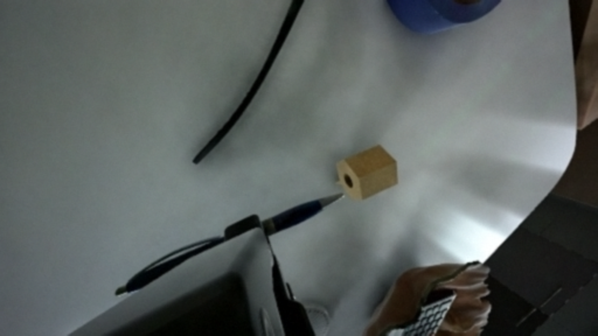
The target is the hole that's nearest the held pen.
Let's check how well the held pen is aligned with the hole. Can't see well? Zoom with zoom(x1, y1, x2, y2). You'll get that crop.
zoom(280, 120, 400, 240)
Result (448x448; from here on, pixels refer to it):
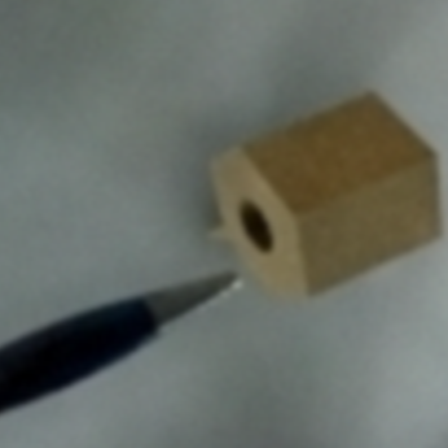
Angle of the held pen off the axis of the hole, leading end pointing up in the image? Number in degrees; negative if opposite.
-1
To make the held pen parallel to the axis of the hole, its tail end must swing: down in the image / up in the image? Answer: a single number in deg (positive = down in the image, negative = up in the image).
1
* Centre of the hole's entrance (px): (255, 225)
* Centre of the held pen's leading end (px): (236, 278)
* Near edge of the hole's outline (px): (265, 219)
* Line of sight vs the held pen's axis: 69 degrees
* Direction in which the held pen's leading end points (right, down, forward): [0.92, -0.34, 0.20]
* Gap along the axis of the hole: 0.7 cm
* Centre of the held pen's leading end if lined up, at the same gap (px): (222, 239)
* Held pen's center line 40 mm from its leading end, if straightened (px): (40, 365)
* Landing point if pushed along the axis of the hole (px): (269, 263)
